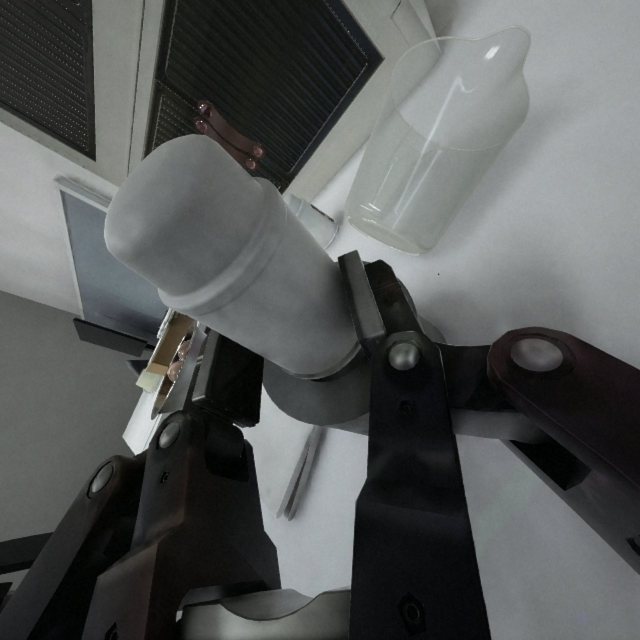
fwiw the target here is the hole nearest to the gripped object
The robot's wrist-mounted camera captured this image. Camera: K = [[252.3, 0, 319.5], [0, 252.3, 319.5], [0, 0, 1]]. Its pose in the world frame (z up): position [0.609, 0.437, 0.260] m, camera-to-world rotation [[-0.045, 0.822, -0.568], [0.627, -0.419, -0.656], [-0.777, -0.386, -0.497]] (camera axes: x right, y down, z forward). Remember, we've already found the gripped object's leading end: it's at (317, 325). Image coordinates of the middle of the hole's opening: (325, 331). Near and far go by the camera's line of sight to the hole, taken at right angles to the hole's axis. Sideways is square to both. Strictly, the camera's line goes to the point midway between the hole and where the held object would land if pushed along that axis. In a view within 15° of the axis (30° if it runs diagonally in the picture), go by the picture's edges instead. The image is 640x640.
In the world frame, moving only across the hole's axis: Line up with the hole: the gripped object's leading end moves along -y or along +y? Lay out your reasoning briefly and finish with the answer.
Move toward the bottom of the picture ≈ -0.3 mm, along [0.67, -0.71, 0.22]
Move to the far side ≈ 3.6 mm, along [-0.73, -0.58, 0.36]
y: -0.3 × -0.71 + 3.6 × -0.58 = -1.9 mm
Final answer: -y
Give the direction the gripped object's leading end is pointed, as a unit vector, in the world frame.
[-0.14, -0.40, -0.91]
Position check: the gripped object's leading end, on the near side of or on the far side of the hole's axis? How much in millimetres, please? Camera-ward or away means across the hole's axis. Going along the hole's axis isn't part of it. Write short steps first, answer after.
Leading end at (317, 325), hole at (325, 331)
Gap along the axis ≈ 12.1 mm
Pushed straight in, it lands at (330, 336)
Its miss has a component of 6.6 px to the near side
Scale that way ≈ 1.84 px/mm
Offset = 6.6 / 1.84 = 3.6 mm
Final answer: Near side, 3.6 mm
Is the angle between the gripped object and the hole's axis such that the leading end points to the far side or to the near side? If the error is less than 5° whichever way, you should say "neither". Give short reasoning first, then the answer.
If it were straight, the gripped object would be seen about 38° from end-on
It's seen about 37° from end-on
Its tail end leans 38 - 37 = 1° to the near side, so its leading end points to the far side
Final answer: neither
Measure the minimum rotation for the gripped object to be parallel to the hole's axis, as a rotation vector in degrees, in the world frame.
[0, -1, 0]
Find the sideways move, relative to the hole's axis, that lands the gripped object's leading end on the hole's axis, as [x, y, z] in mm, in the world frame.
[-2.9, -1.8, 1.2]
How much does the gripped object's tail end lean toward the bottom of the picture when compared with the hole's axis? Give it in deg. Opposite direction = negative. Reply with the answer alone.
0
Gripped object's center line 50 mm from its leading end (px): (223, 247)
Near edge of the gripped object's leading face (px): (355, 357)
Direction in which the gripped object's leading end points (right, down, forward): [0.46, 0.40, 0.79]
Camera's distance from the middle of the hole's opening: 11.4 cm
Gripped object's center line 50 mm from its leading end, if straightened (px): (223, 245)
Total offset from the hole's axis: 3.6 mm
